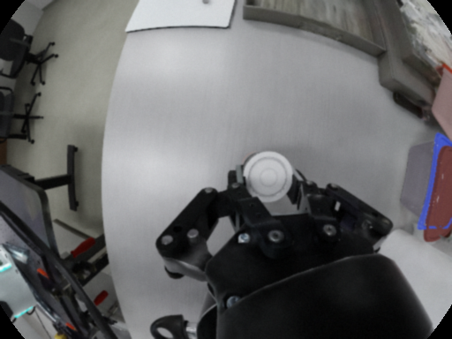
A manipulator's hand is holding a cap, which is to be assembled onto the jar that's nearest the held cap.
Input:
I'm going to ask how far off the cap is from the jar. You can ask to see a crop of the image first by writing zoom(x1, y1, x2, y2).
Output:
zoom(210, 110, 310, 210)
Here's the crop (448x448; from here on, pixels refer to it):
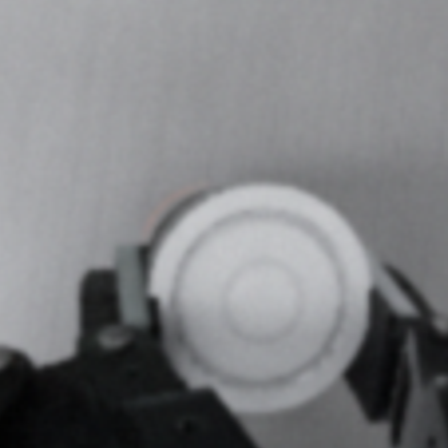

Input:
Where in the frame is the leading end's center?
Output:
(249, 289)

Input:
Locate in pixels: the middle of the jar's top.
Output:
(241, 284)

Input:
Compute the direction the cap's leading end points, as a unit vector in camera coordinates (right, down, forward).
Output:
[0.02, -0.14, 0.99]

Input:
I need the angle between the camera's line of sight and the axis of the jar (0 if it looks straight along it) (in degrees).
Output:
10.4 degrees

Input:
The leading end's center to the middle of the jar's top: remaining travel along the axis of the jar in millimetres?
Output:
Hard to tell when looking along the axis: about 0 to 12 mm. A side view would help.

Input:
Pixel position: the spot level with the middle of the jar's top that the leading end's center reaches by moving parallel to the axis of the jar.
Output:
(242, 283)

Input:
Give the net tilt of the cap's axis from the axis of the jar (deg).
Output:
3.6 degrees

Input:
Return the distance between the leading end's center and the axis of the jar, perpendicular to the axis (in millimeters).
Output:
0.2 mm
